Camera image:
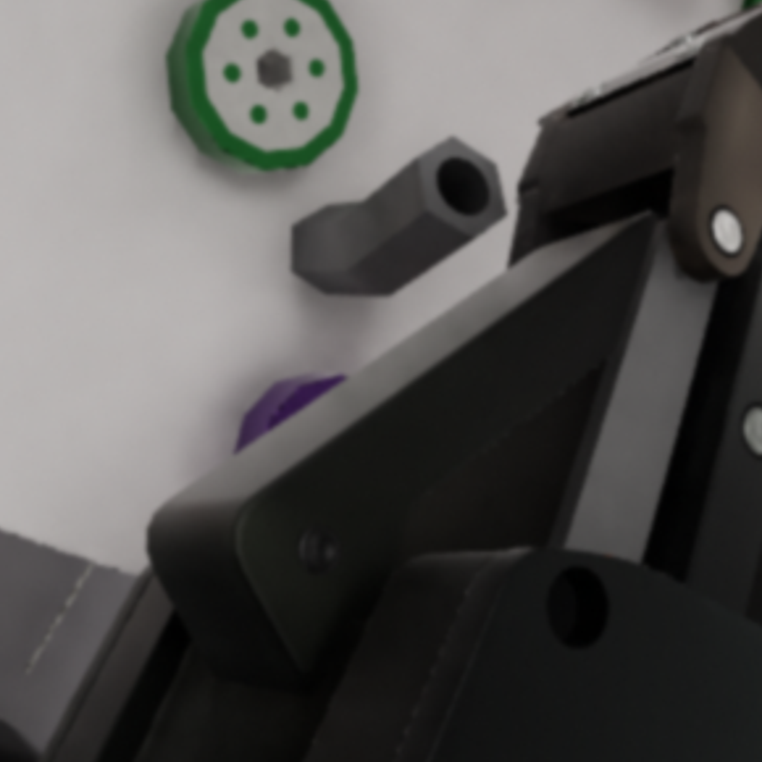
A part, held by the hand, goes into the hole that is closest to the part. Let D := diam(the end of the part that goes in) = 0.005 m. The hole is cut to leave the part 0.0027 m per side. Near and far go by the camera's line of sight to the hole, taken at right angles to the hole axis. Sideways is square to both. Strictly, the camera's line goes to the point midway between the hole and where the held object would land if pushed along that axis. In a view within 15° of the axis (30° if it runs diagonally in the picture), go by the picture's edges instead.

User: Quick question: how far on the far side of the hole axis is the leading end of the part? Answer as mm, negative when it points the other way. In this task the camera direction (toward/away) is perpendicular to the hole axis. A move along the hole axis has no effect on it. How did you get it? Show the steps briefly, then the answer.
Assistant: Leading end at (520, 201), hole at (463, 186)
Gap along the axis ≈ 2.1 mm
Pushed straight in, it lands at (513, 206)
Its miss has a component of 29.7 px further from the camera
Scale that way ≈ 4.37 px/mm
Offset = 29.7 / 4.37 = 6.8 mm
Answer: 6.8
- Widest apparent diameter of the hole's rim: 63 px
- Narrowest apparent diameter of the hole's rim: 46 px
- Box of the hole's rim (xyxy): [436, 157, 489, 215]
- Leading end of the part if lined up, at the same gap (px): (470, 181)
